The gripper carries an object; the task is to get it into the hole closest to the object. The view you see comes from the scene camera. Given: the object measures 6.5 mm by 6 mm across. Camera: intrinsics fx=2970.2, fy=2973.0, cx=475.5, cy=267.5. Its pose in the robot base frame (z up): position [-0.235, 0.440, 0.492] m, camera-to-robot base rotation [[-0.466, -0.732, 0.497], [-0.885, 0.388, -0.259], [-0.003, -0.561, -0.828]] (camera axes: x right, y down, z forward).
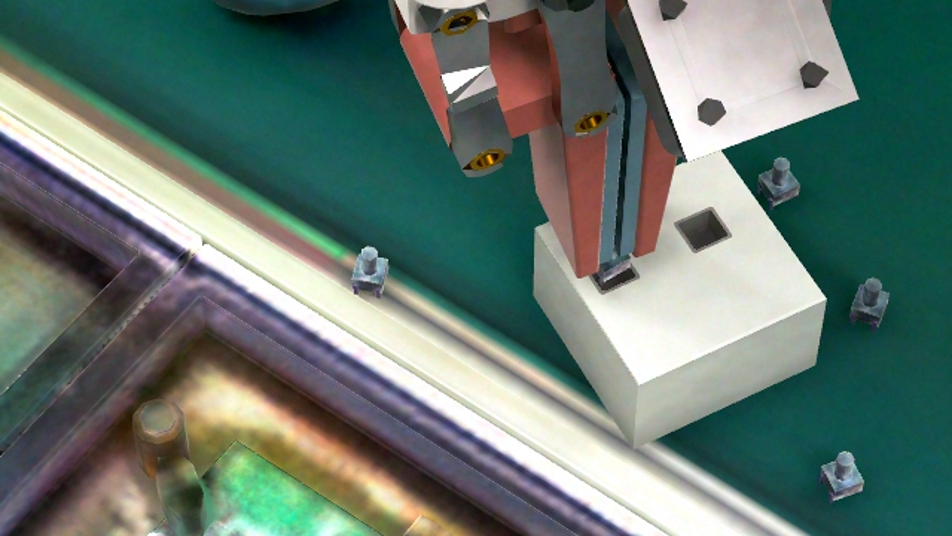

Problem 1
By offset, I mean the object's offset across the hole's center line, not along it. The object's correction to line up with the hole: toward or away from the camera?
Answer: Away
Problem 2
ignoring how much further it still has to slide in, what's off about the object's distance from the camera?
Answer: it's too close
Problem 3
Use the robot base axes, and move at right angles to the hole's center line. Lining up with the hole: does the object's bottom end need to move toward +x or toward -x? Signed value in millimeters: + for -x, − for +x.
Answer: -0.9
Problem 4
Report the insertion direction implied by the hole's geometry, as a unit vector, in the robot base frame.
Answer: [0.00, 0.00, -1.00]
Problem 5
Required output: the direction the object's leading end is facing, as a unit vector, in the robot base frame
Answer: [0.05, -0.03, -1.00]
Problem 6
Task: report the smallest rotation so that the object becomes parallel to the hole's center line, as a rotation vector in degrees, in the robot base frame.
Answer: [2, 3, 0]
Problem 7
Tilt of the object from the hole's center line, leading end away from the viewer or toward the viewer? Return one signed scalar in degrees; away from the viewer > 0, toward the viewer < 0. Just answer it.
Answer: 3
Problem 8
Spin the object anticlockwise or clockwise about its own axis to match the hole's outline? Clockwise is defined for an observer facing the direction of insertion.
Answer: Clockwise
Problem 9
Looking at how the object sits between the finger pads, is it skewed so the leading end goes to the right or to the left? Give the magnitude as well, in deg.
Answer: Unclear from this view: somewhere between 16° left and 15° right. A closer look or another angle would help.
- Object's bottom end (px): [607, 267]
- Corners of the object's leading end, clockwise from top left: [585, 265], [613, 249], [629, 269], [601, 285]
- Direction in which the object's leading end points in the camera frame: [0.00, 0.51, 0.86]
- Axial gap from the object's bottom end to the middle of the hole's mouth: 3.3 mm
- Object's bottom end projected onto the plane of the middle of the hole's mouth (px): [607, 277]
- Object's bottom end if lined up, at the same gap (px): [611, 261]
